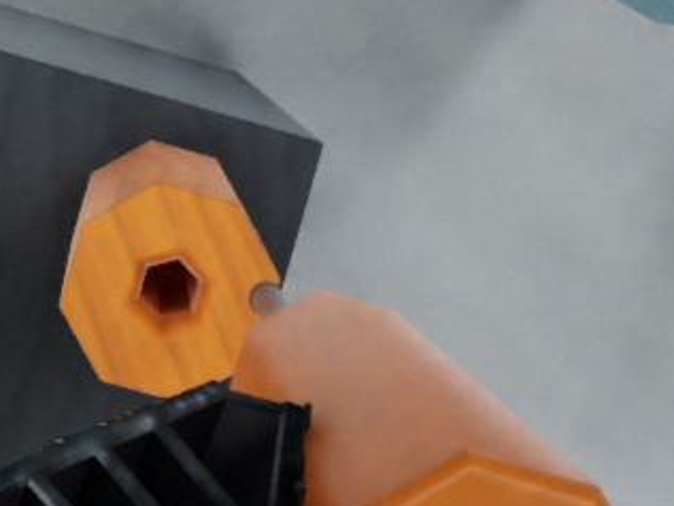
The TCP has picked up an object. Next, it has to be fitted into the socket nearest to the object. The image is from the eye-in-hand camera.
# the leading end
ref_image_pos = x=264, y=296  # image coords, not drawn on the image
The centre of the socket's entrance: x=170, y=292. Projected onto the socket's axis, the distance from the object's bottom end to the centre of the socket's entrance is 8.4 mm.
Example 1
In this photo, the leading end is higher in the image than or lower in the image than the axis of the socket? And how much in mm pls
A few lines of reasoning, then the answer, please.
Leading end at x=264, y=296, socket at x=170, y=292
Gap along the axis ≈ 8.4 mm
Pushed straight in, it lands at x=257, y=280
Its miss has a component of 10.9 px toward the top of the picture
Scale that way ≈ 9.38 px/mm
Offset = 10.9 / 9.38 = 1.2 mm
So: higher, 1.2 mm
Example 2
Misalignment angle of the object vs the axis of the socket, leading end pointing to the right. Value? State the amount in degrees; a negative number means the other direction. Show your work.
Leading end at x=264, y=296
50 mm back along its center line: x=331, y=398
If it were straight, that would be at x=326, y=438
The difference has a component of 4.8 px to the right
At about 14.14 px/mm, that's 4.8 / 14.14 = 0.3 mm
Its back end leans asin(0.3 / 50) = 0° that way
So: 0
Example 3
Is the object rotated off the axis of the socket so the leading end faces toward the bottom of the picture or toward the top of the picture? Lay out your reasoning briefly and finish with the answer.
Leading end at x=264, y=296
50 mm back along its center line: x=331, y=398
If it were straight, that would be at x=326, y=438
The difference has a component of 39.5 px toward the top of the picture
At about 14.21 px/mm, that's 39.5 / 14.21 = 2.8 mm
Its back end leans asin(2.8 / 50) = 3° that way, so its leading end points toward the bottom of the picture
So: down
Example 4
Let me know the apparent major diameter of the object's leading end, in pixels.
35 px
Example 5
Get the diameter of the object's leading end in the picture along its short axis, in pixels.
34 px
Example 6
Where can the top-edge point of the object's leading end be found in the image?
x=264, y=278
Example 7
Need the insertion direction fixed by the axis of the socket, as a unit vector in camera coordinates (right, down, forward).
[-0.04, 0.00, 1.00]
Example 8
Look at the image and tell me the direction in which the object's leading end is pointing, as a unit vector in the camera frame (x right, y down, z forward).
[-0.05, 0.06, 1.00]
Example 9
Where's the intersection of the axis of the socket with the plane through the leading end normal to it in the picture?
x=172, y=308
